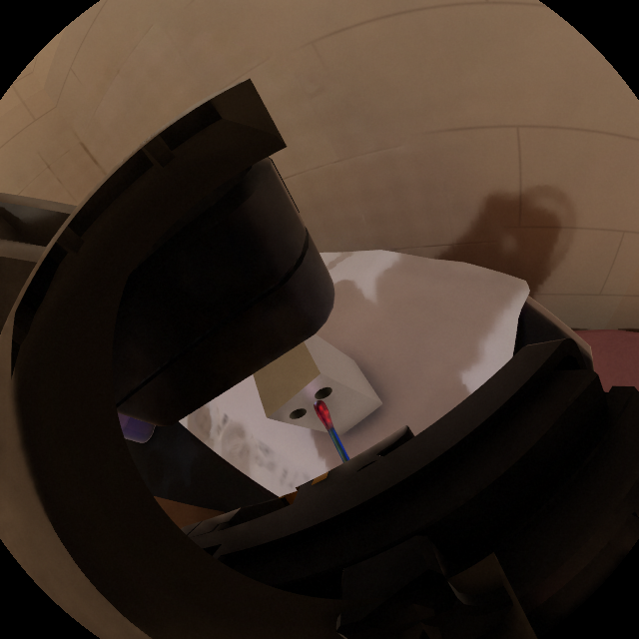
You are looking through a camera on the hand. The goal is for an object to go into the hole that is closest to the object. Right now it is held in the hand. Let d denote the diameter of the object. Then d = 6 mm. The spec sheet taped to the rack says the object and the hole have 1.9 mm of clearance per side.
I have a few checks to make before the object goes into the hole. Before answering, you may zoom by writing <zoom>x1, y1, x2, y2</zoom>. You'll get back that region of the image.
<zoom>260, 350, 360, 450</zoom>
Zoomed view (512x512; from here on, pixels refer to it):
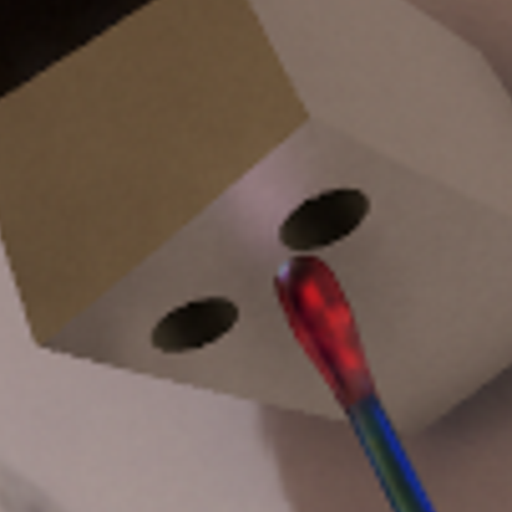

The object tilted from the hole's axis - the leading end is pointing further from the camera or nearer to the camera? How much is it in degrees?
further, 1°

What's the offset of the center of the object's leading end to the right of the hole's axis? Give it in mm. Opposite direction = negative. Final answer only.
-4.5
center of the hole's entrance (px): (324, 220)
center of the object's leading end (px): (293, 260)
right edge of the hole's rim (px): (368, 198)
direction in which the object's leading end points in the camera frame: [-0.37, -0.58, 0.72]
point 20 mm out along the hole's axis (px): (410, 385)
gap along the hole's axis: 1.2 mm
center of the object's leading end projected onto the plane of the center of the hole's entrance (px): (289, 251)
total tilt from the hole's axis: 1°
